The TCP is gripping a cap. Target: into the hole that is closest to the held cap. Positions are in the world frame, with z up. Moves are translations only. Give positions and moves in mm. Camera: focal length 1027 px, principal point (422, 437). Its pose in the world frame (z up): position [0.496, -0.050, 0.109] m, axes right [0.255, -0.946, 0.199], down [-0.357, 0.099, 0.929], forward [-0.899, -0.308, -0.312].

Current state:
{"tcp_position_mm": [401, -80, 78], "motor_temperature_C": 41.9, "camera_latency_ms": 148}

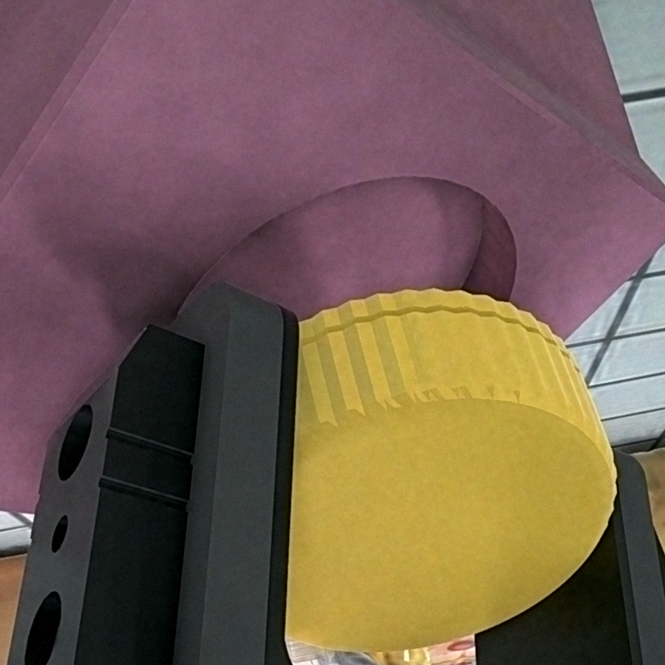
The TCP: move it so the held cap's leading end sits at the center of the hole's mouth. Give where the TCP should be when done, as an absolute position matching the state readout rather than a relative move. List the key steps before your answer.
Now at [401, -80, 78]
Move by [-4, 2, -15]
x: 401 - 4 = 397
y: -80 + 2 = -78
z: 78 - 15 = 63
=> [397, -78, 63]
